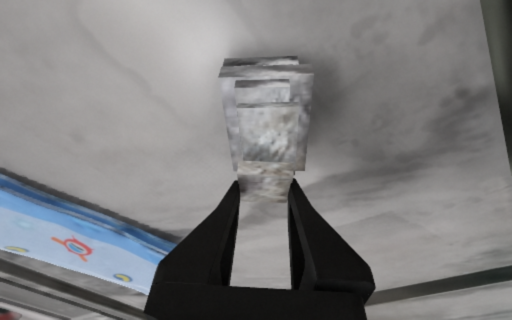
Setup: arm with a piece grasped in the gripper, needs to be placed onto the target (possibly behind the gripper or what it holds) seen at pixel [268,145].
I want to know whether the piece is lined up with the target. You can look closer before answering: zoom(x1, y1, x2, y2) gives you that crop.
zoom(200, 60, 400, 260)
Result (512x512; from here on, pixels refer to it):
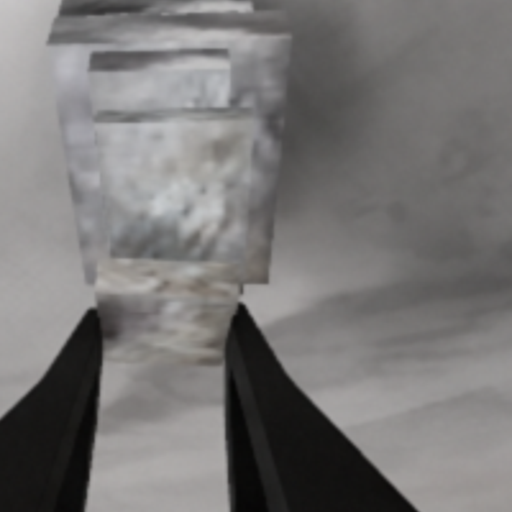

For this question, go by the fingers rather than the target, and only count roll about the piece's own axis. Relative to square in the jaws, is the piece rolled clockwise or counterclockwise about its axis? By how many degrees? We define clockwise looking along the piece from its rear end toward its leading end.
clockwise, 0.2 deg

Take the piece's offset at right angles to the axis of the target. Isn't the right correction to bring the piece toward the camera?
Yes

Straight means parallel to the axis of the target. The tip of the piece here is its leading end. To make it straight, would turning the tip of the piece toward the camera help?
No

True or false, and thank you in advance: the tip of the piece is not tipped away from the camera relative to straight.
True

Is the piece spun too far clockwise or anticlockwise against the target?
clockwise

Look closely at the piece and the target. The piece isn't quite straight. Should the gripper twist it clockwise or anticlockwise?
anticlockwise

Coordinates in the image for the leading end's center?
[165, 300]

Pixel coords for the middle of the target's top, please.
[176, 218]

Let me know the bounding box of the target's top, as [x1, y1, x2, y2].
[93, 119, 254, 295]

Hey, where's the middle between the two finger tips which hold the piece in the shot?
[164, 323]

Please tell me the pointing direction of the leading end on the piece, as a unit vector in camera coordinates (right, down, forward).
[0.05, -0.87, 0.50]

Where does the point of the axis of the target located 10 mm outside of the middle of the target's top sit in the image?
[176, 248]

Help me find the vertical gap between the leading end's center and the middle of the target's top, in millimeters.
9.5 mm

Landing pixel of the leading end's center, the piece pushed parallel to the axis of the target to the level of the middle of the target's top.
[166, 271]

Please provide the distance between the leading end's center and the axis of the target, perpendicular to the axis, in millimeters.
17.7 mm
